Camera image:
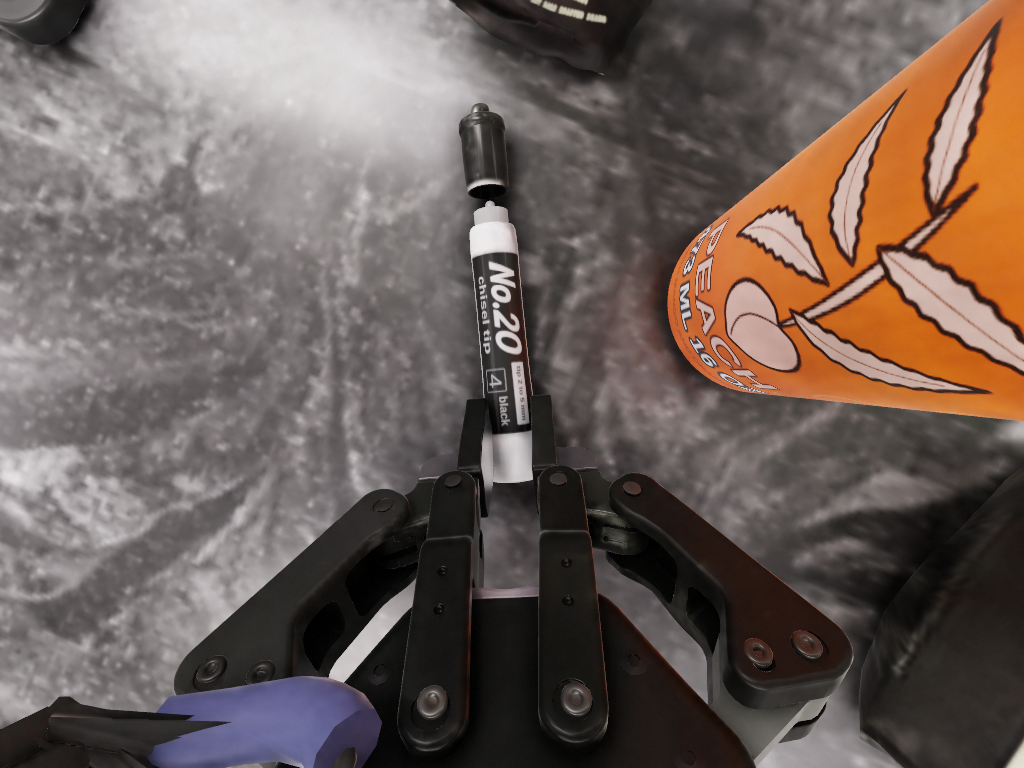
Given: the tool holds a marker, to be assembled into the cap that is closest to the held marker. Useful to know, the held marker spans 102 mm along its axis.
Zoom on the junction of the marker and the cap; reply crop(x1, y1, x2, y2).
crop(390, 140, 580, 330)
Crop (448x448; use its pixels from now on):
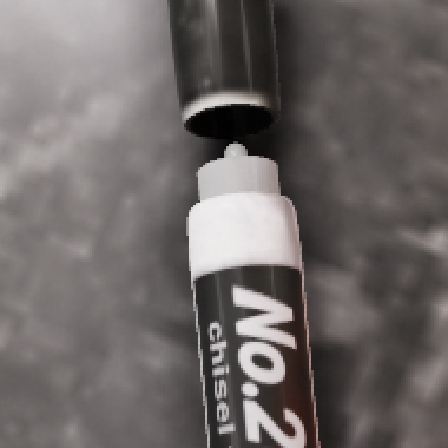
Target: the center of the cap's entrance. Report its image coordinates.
(231, 122)
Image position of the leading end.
(234, 143)
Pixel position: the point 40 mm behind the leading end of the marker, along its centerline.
(259, 399)
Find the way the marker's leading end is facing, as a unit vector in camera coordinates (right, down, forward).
[-0.10, -1.00, 0.00]
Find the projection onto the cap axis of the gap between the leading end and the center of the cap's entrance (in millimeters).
4.0 mm
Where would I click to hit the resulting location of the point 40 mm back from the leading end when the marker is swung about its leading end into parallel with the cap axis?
(259, 399)
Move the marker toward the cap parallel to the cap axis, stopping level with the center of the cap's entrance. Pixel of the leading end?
(232, 118)
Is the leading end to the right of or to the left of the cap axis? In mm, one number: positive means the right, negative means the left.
+0.2
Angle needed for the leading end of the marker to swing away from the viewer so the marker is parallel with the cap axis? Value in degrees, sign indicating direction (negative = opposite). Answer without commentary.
-1
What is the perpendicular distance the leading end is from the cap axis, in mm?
1.8 mm
